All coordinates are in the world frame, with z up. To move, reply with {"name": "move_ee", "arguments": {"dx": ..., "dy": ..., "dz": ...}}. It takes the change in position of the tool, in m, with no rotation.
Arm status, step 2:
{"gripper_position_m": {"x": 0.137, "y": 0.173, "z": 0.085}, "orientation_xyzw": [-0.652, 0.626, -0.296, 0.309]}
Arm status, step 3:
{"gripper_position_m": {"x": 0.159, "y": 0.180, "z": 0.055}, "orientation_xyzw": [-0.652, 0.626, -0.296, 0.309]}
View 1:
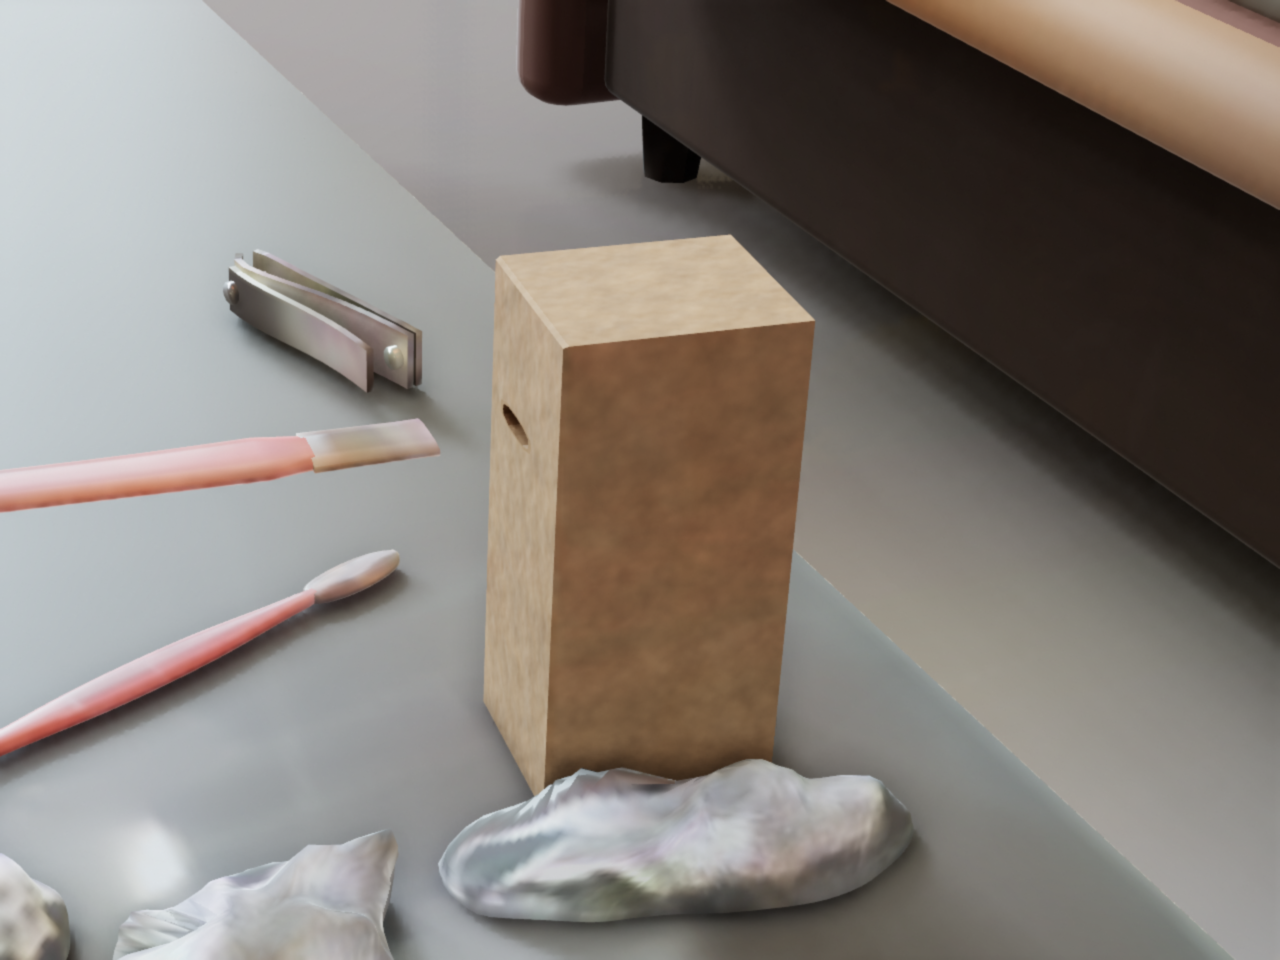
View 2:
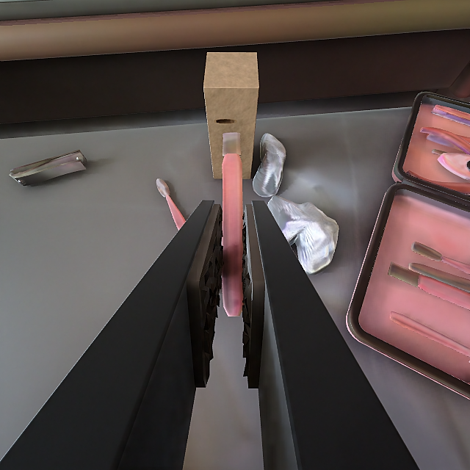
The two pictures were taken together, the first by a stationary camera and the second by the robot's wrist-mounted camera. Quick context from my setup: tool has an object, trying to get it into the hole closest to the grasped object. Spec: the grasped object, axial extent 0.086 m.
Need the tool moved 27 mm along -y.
{"name": "move_ee", "arguments": {"dx": 0.000, "dy": -0.027, "dz": 0.000}}
